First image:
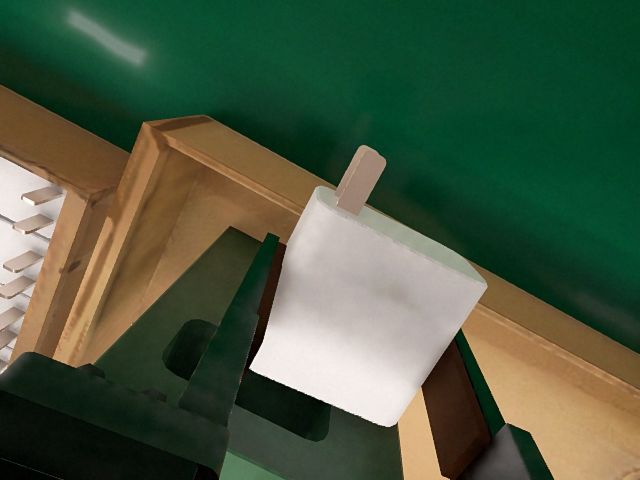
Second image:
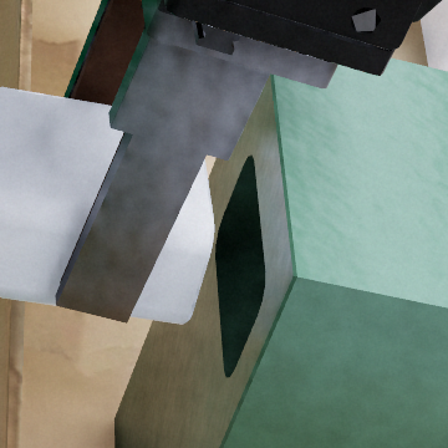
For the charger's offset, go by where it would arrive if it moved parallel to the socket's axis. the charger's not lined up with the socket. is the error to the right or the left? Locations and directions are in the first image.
to the right
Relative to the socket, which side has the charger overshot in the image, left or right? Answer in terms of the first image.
Right
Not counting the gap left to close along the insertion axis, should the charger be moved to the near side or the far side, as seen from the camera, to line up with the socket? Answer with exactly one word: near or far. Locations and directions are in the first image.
near
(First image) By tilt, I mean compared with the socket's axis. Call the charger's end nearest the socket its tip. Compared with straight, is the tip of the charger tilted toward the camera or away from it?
The tip is tilted 3° toward the camera.
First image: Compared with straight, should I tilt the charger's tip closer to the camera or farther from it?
Farther from the camera.
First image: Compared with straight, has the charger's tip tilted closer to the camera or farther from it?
Closer to the camera.
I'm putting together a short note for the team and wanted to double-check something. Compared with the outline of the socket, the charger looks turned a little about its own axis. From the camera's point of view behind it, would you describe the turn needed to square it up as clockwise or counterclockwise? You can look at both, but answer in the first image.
Clockwise
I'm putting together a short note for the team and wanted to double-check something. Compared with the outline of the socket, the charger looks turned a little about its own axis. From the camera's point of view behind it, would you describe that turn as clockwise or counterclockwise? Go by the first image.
Counterclockwise
